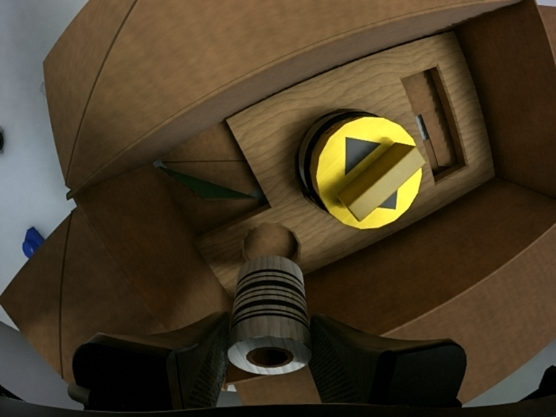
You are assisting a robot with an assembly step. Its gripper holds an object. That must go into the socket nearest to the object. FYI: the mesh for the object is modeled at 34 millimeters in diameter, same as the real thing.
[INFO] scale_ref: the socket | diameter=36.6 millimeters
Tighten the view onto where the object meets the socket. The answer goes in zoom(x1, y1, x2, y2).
zoom(130, 190, 350, 410)
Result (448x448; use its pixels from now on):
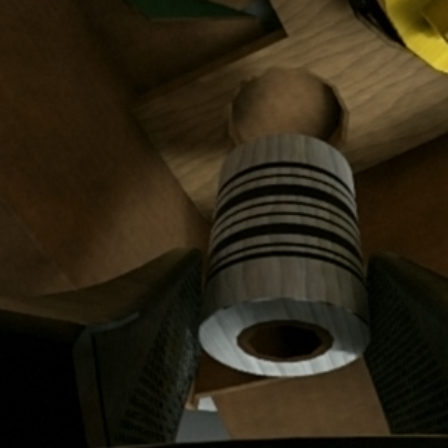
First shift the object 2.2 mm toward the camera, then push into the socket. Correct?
No. That move goes the wrong way. Tilt the object's tail end 11° toward the camera, pivoting on its leading end. Shift the object 2.2 mm away from the camera. Then guide it straight in.
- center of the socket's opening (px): (286,125)
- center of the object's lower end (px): (285,183)
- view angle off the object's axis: 45°
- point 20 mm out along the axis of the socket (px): (285,157)
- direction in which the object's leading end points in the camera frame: [-0.02, -0.50, 0.87]
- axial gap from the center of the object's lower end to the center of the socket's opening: 36.6 mm
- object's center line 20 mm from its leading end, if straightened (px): (285,231)
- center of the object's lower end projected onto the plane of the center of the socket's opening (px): (286,118)
